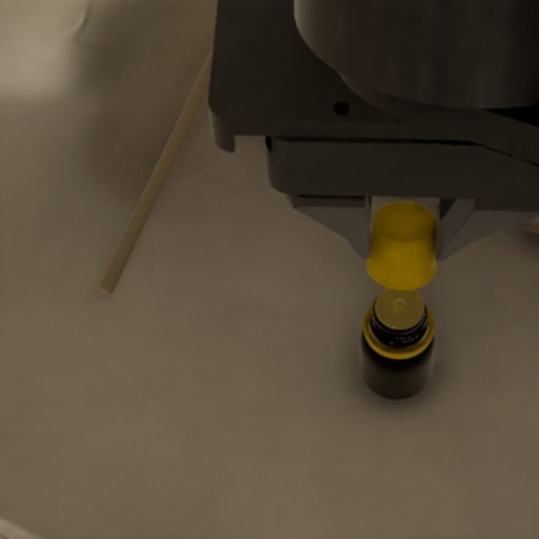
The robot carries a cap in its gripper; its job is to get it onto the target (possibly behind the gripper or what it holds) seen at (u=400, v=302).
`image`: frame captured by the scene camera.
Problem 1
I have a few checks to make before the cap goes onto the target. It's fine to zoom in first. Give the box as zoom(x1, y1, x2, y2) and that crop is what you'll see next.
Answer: zoom(330, 190, 460, 320)
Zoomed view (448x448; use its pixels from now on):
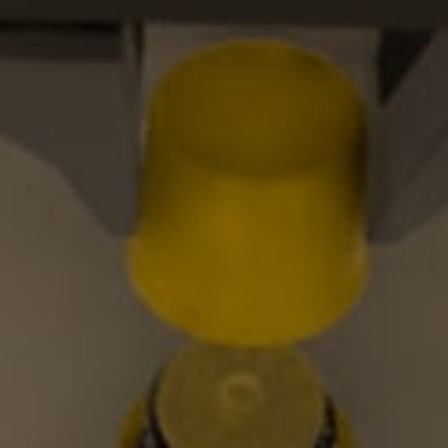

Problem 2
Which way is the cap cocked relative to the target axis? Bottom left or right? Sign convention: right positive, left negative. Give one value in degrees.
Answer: -1

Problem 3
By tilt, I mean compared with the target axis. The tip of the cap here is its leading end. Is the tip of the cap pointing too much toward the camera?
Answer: Yes

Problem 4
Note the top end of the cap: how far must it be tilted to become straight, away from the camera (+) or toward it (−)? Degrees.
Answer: -14°

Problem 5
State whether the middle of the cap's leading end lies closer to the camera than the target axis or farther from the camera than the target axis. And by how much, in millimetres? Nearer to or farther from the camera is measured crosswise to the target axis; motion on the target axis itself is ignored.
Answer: farther, 7 mm

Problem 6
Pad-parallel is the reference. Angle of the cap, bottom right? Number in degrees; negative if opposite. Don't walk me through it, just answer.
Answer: 0

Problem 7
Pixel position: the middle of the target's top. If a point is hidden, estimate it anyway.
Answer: [242, 386]

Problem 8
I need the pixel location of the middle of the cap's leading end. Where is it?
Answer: [247, 259]

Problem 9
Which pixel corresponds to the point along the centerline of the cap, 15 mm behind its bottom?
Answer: [256, 141]

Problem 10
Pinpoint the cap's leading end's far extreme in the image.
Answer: [252, 175]

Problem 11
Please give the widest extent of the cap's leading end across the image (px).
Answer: 241 px

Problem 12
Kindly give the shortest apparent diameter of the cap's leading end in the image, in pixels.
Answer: 171 px

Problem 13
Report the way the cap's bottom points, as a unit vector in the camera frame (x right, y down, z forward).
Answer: [0.02, 0.69, 0.72]

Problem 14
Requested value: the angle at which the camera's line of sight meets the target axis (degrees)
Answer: 28 degrees

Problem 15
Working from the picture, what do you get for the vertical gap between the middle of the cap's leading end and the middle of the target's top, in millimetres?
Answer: 11 mm

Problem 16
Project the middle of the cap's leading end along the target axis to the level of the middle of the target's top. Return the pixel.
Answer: [243, 316]
